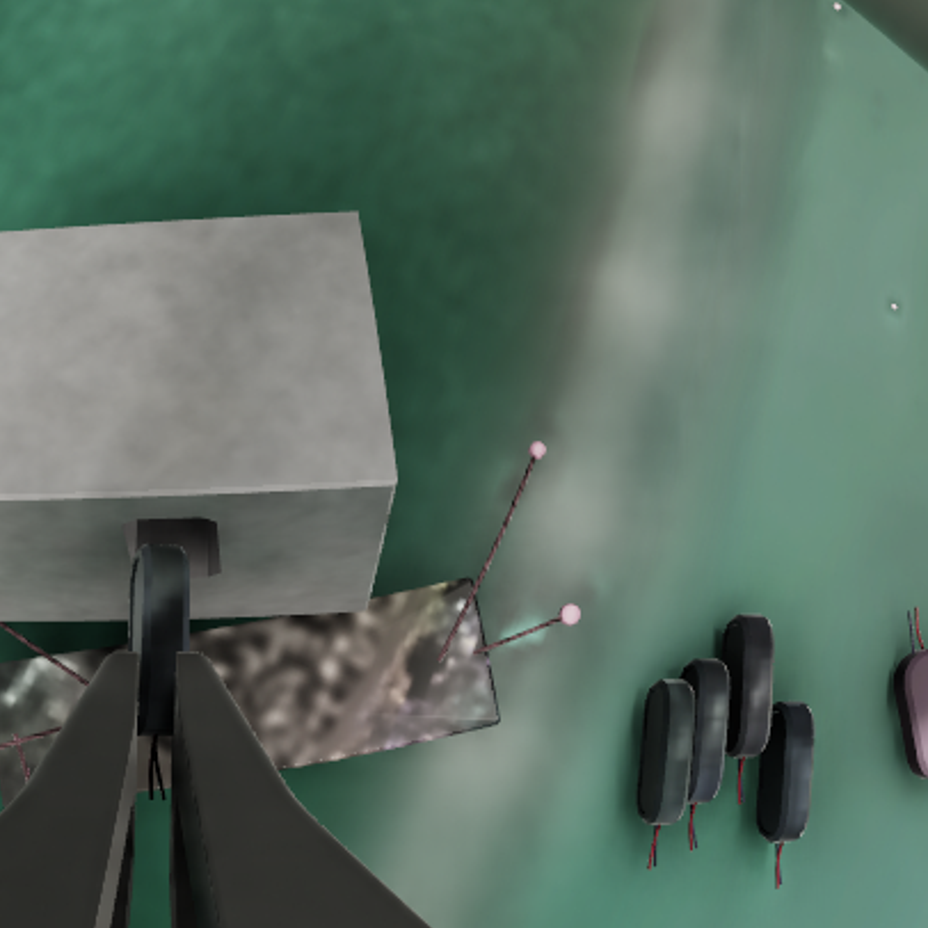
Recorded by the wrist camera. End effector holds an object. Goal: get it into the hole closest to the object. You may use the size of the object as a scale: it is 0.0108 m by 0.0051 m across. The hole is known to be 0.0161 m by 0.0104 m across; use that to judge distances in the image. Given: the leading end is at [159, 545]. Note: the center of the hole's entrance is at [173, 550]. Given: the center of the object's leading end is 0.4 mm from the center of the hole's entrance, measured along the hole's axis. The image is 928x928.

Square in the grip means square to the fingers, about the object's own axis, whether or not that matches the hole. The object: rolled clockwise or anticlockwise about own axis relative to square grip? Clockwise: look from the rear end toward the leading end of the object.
Clockwise

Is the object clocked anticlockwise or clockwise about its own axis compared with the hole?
Clockwise

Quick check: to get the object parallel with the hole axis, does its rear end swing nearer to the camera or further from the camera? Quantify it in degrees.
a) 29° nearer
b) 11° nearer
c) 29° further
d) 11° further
b

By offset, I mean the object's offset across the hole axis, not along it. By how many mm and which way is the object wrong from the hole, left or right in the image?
1.7 mm left

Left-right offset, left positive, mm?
1.7 mm

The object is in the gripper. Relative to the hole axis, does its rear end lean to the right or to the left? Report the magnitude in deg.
0°

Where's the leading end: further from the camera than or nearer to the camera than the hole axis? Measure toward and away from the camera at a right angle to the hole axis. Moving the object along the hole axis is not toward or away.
Nearer

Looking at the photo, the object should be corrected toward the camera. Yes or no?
No
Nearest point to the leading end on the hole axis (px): [173, 553]
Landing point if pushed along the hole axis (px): [159, 542]
